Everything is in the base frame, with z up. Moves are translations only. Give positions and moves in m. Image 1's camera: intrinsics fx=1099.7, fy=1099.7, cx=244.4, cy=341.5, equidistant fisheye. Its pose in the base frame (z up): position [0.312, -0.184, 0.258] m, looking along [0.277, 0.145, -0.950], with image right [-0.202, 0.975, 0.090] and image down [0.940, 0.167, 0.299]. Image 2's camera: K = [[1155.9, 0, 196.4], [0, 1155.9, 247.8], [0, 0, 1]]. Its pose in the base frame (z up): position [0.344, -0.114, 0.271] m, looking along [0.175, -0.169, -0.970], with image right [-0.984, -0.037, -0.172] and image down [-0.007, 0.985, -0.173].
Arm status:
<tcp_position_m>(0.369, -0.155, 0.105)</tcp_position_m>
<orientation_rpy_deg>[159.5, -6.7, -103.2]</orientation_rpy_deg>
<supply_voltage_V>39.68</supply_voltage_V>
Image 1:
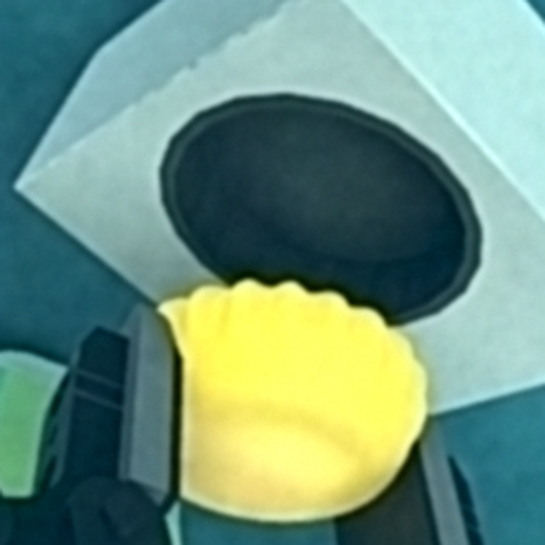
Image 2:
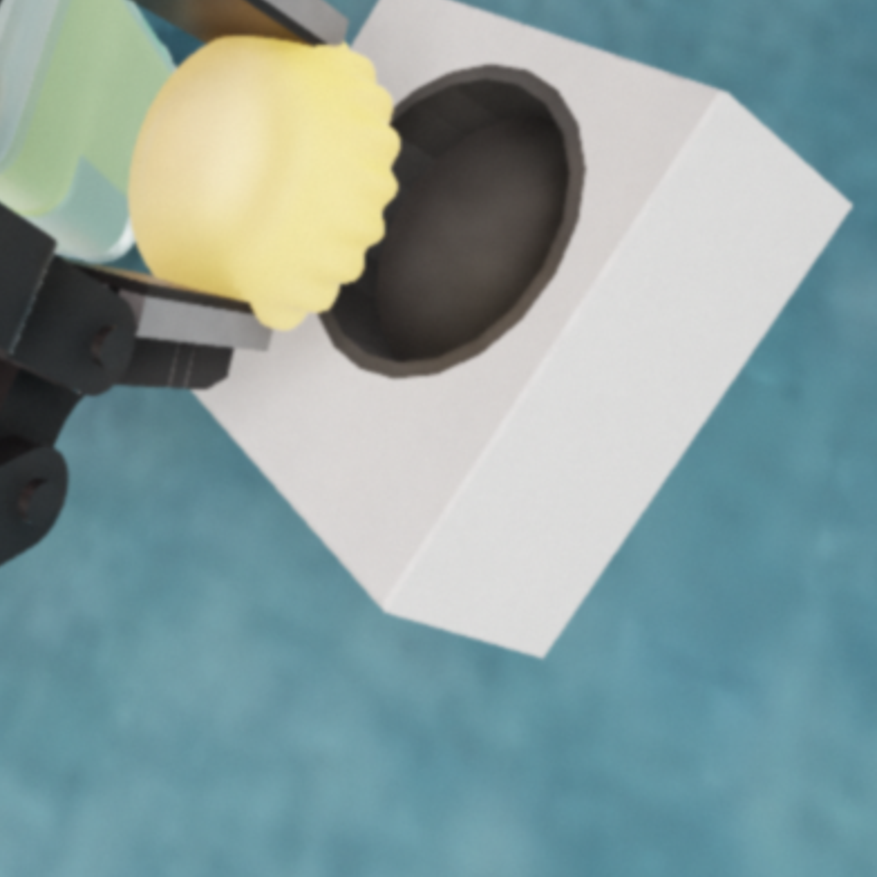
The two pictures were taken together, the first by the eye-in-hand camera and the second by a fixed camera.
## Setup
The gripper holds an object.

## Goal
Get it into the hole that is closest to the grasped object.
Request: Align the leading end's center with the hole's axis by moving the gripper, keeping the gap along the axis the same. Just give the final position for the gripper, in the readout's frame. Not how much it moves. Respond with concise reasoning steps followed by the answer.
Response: Now at (0.369, -0.155, 0.105)
Move by (-0.009, -0.002, 0.007)
x: 0.369 - 0.009 = 0.360
y: -0.155 - 0.002 = -0.157
z: 0.105 + 0.007 = 0.112
Answer: (0.360, -0.157, 0.112)
